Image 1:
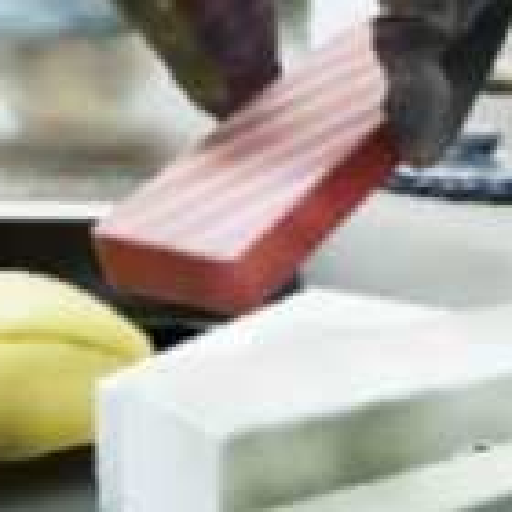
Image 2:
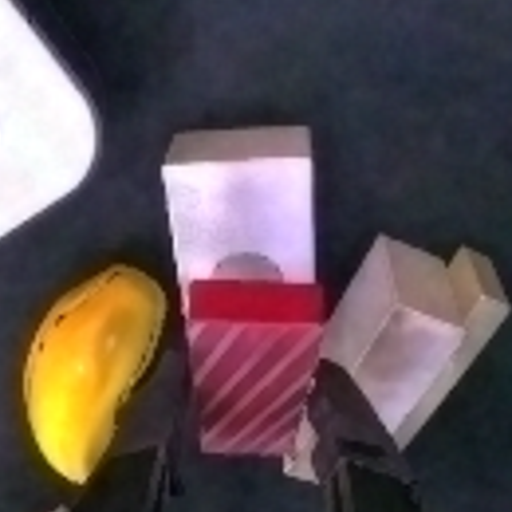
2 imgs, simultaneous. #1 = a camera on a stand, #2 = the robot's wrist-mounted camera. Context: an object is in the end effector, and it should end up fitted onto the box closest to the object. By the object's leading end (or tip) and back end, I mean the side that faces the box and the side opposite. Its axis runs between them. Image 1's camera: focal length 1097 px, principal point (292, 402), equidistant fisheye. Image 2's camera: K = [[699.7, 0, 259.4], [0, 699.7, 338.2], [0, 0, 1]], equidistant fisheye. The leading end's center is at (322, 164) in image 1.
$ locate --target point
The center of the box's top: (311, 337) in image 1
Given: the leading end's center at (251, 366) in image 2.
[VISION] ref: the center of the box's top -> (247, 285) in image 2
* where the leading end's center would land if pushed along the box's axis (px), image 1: (314, 343)

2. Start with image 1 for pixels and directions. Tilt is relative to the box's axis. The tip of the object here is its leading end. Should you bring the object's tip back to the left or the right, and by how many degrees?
The left, 12°

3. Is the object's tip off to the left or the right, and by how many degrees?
The right, 12°
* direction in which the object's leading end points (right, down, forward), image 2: [0.02, -0.89, 0.46]
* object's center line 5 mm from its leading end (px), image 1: (316, 135)
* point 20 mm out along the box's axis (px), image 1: (316, 216)
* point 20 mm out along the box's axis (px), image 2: (243, 333)
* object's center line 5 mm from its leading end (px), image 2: (250, 386)

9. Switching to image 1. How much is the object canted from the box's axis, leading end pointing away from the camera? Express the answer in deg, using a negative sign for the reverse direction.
21

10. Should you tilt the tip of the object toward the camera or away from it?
toward
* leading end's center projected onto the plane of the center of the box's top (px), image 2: (255, 293)

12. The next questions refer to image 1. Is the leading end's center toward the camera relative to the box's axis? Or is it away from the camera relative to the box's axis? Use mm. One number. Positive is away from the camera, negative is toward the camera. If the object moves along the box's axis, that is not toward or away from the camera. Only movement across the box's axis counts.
-3

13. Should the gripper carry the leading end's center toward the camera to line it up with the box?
no

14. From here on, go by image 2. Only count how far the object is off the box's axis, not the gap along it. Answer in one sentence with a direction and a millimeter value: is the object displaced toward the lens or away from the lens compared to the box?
It is displaced 3 mm away from the lens.

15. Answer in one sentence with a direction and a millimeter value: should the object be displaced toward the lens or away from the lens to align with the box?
It should be displaced 3 mm toward the lens.
